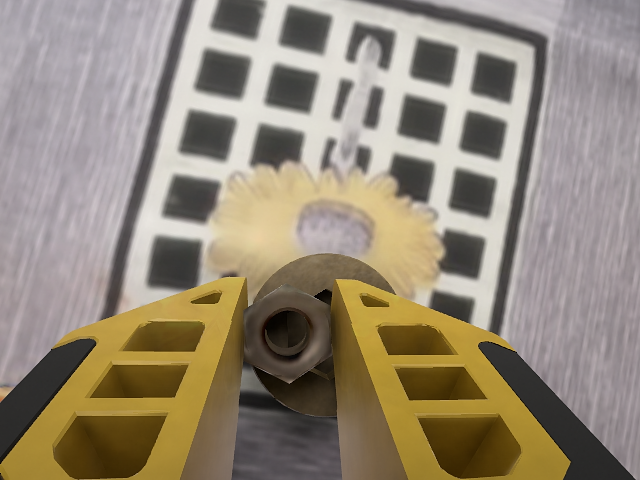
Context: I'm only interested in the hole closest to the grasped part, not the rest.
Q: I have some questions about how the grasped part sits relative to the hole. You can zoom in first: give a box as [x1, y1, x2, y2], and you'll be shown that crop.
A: [160, 160, 480, 480]
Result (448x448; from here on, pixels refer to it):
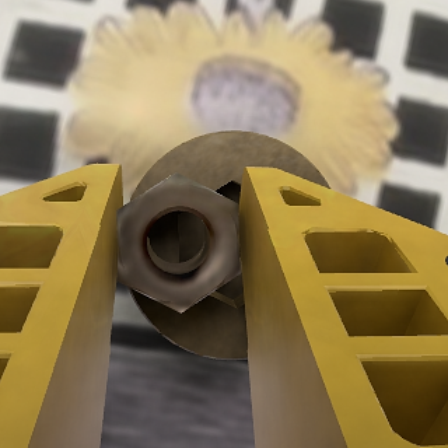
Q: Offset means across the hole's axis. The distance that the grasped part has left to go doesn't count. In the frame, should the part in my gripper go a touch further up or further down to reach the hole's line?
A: down
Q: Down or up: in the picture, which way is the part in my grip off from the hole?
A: up
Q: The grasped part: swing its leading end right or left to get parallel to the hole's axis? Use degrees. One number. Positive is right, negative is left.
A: 0
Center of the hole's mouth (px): [235, 243]
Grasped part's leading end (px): [177, 234]
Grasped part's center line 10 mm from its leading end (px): [178, 240]
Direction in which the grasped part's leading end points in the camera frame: [-0.10, 0.10, 0.99]
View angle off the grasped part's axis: 5°
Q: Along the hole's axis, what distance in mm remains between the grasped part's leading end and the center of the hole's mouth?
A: Can't tell exactly when looking along the axis: probably 0 to 6 mm. A look from the side would help.
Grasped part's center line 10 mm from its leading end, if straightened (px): [178, 241]
